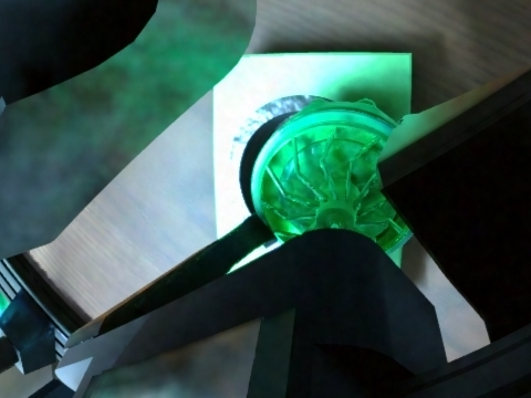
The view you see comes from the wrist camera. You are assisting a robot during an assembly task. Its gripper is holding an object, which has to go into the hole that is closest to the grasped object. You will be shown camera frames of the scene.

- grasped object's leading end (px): [342, 166]
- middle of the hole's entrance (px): [302, 182]
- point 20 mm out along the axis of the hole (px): [284, 195]
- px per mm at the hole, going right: 2.6
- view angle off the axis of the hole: 21 degrees
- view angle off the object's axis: 25 degrees
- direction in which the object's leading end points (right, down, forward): [0.11, -0.35, 0.93]
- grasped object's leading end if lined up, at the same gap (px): [296, 186]
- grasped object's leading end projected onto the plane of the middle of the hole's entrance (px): [346, 162]

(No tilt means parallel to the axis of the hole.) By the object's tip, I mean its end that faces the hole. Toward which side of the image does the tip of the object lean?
Left

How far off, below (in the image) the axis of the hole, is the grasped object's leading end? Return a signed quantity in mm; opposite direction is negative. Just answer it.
-8

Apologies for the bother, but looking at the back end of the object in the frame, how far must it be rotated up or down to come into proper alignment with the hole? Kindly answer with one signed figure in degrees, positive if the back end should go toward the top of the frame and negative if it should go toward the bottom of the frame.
+15°

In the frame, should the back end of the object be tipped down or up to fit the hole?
up
